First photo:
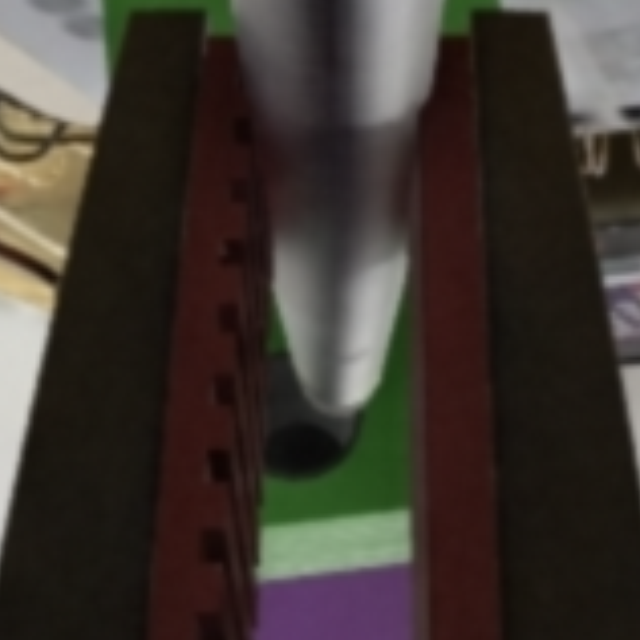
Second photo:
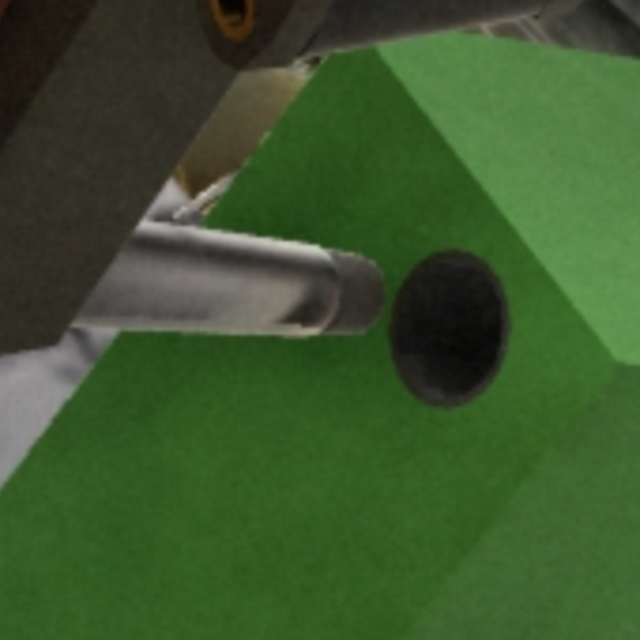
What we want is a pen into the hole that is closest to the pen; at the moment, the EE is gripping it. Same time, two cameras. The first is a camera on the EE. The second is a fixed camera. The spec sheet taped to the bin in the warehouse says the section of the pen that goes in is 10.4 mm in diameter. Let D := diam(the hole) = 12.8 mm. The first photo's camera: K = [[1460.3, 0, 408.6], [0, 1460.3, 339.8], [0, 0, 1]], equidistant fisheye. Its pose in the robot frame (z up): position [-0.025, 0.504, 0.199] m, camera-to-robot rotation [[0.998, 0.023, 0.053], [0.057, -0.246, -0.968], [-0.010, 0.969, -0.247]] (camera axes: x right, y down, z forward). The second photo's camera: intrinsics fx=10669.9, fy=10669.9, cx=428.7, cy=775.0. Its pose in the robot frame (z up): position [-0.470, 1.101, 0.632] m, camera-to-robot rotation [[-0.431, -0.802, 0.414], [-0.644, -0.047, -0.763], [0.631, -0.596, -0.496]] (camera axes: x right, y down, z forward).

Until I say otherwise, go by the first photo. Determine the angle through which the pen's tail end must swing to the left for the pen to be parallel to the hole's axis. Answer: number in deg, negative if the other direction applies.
-0.7
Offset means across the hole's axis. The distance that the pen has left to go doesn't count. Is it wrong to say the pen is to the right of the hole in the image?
No
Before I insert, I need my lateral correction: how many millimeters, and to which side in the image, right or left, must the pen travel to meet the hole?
5 mm, left
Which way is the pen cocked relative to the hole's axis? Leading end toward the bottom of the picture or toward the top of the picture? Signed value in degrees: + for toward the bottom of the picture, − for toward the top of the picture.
1.0
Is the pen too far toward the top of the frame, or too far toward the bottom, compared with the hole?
Too far toward the top
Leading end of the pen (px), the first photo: (338, 382)
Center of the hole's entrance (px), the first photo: (294, 414)
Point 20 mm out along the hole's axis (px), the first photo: (290, 372)
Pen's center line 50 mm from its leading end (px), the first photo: (337, 215)
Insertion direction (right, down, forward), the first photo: [-0.06, 0.25, 0.97]
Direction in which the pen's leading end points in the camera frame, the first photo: [-0.04, 0.26, 0.96]
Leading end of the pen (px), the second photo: (360, 295)
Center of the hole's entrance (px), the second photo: (449, 328)
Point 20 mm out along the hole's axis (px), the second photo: (308, 311)
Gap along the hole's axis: 8 mm
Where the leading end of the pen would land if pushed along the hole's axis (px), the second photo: (415, 302)
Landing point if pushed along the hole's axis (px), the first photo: (338, 398)
